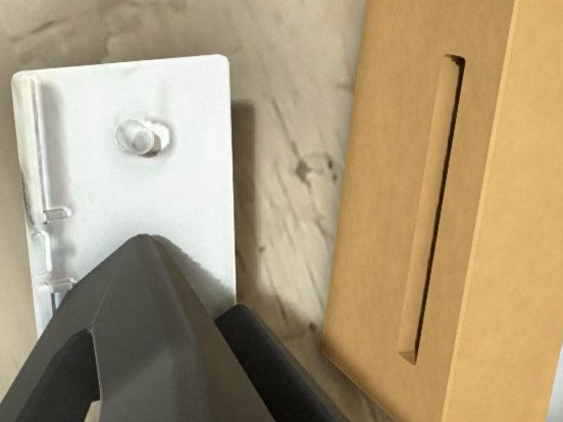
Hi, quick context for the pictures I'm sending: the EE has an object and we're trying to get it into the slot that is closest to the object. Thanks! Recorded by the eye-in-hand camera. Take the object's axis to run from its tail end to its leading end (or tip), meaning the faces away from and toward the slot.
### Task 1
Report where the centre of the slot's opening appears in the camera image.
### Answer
(428, 214)
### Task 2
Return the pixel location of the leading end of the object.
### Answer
(232, 220)
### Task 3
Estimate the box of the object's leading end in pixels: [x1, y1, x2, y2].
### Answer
[224, 58, 239, 367]
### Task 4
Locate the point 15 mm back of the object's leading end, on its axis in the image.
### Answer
(123, 237)
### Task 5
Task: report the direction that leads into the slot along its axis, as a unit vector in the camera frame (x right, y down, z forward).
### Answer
[0.95, -0.01, 0.31]
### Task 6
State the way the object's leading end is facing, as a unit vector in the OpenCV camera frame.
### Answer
[0.93, -0.14, 0.33]
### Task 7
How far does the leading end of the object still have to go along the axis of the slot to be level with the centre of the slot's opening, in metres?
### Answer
0.033 m
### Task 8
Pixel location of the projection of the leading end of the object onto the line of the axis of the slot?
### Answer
(220, 217)
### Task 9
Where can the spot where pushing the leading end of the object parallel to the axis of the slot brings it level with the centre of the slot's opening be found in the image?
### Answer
(446, 217)
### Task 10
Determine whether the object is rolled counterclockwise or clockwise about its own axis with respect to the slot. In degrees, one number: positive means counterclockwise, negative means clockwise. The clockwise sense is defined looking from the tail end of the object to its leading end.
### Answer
1
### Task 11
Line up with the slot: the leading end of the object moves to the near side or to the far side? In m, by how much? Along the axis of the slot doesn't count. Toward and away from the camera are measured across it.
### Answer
0.004 m to the far side
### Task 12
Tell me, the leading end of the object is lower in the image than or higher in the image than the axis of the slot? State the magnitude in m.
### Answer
0.000 m
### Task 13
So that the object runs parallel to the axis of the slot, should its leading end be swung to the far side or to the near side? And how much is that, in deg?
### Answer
1° to the near side
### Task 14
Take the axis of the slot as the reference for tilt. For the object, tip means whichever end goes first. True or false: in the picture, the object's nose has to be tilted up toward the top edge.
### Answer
False
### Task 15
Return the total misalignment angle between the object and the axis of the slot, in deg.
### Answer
8
